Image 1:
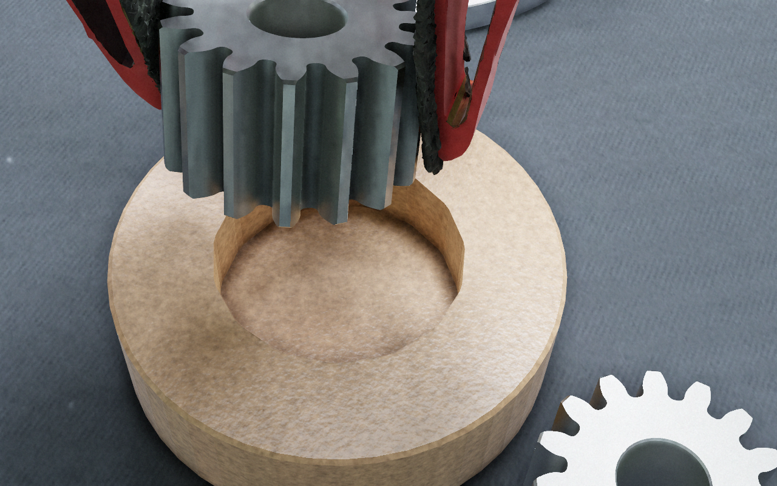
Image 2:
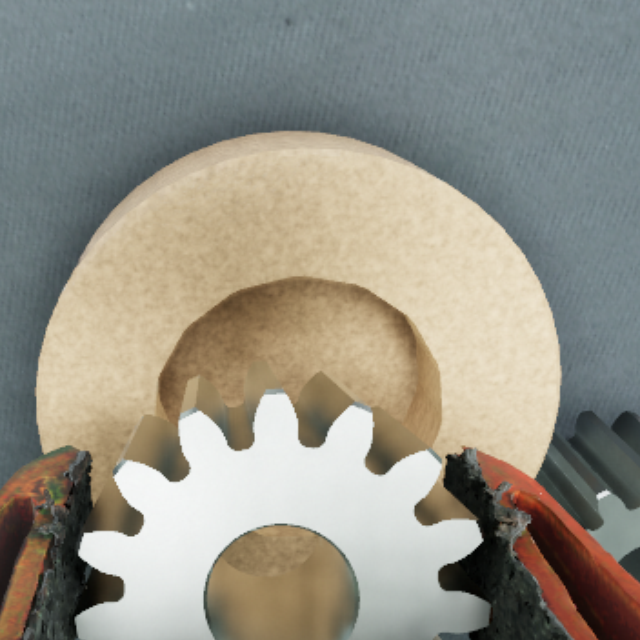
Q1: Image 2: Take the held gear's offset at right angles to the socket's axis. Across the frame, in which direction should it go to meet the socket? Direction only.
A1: right
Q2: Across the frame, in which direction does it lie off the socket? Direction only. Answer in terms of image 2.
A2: left
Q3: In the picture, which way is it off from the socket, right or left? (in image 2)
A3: left
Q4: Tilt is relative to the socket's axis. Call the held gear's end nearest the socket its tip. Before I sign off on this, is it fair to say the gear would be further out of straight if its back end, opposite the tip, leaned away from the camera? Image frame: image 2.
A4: No
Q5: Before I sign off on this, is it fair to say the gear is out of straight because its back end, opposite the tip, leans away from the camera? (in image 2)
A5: No
